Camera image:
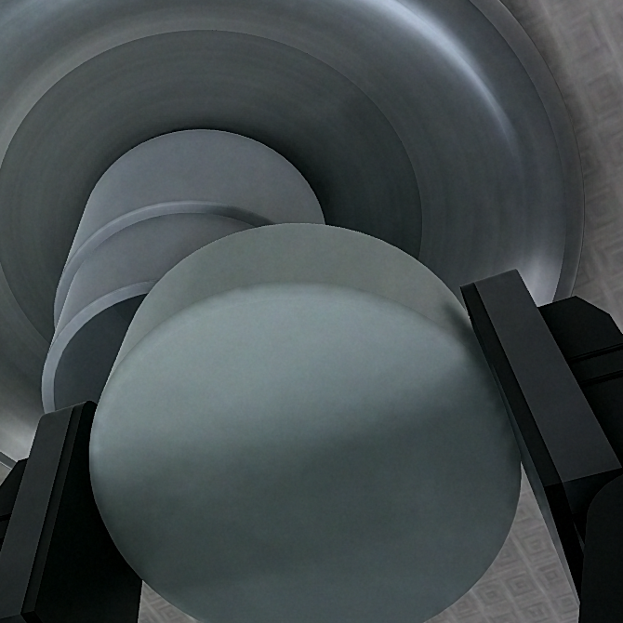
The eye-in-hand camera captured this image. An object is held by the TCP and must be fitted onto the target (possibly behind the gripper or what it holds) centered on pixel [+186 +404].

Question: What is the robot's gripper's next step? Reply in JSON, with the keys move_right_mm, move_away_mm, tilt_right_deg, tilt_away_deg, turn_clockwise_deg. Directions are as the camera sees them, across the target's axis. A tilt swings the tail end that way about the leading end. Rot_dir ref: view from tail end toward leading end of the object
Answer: {"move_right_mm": -16.2, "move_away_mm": 6.8, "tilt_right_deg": 3, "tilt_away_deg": 9, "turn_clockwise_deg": 0}
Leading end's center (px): [297, 394]
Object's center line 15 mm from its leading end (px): [297, 451]
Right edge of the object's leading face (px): [486, 405]
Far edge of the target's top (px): [187, 513]
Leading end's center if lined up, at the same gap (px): [184, 427]
